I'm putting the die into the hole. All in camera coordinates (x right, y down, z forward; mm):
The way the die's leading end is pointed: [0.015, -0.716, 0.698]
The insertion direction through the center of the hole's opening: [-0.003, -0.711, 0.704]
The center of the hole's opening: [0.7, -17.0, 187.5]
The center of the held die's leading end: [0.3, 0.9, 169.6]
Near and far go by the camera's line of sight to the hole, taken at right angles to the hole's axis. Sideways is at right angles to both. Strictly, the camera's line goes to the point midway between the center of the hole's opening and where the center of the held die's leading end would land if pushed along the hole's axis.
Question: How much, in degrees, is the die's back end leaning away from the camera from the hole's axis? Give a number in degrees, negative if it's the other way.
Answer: +0.4
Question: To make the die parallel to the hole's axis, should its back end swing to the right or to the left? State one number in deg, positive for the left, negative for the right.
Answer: -1.0
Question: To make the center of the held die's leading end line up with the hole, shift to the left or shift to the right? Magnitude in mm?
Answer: right, 0.5 mm
